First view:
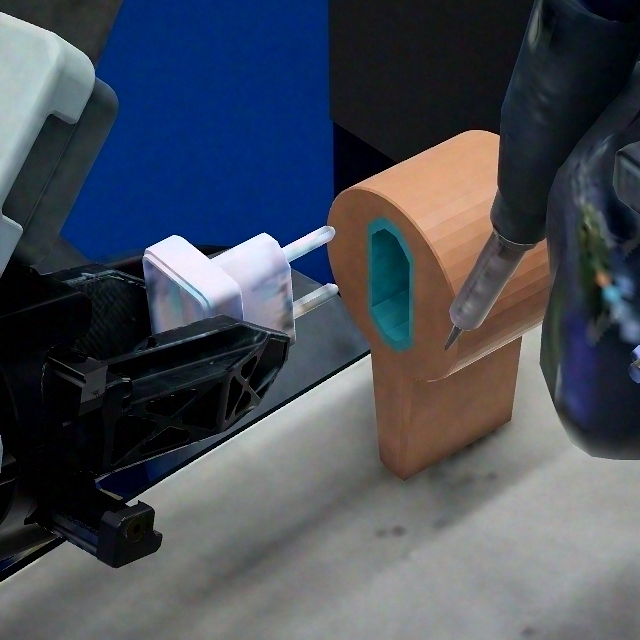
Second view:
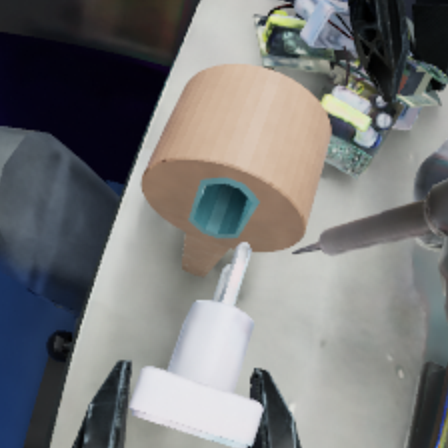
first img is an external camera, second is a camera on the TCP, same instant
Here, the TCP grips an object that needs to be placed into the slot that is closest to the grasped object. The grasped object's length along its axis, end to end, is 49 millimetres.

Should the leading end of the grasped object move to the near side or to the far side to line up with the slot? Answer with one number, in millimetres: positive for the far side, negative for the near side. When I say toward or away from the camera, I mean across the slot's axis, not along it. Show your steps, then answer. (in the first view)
The first view: leading end at (334, 259), slot at (390, 285)
The second view: leading end at (237, 255), slot at (221, 211)
Let g be the gap along the axis, d the offset away from the first view's camera, and s the offset downward in the first view
s ≈ -12.8 mm
In the first view it looks 9.6 mm out along the axis: 0.87 g + 0.49 d + 0.01 s = 9.6
In the second view it looks 8.2 mm across the axis (right is positive): -0.73 d + 0.69 s = 8.2
Solving: g = 24.3 mm, d = -23.3 mm
So: 23.3

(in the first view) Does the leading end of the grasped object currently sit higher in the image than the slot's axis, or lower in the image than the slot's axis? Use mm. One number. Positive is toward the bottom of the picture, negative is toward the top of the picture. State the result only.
-12.8

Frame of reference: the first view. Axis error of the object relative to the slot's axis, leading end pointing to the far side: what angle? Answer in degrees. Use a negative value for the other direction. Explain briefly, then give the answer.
If it were straight, the object would be seen about 62° from end-on
It's seen about 63° from end-on
Its back end leans 63 - 62 = 1° to the far side, so its leading end points to the near side
So: -1

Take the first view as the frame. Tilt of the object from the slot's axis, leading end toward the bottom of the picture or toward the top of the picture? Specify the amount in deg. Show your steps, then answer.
Leading end at (334, 259)
30 mm back along its center line: (240, 309)
If it were straight, that would be at (239, 306)
The difference has a component of 3.0 px toward the bottom of the picture
At about 4.02 px/mm, that's 3.0 / 4.02 = 0.7 mm
Its back end leans asin(0.7 / 30) = 1° that way, so its leading end points toward the top of the picture
So: 1° up
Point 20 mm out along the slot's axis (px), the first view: (332, 315)
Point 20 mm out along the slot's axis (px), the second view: (202, 263)
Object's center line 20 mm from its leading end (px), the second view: (215, 324)
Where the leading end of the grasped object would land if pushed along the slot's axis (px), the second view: (261, 183)
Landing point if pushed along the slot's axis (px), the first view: (407, 222)
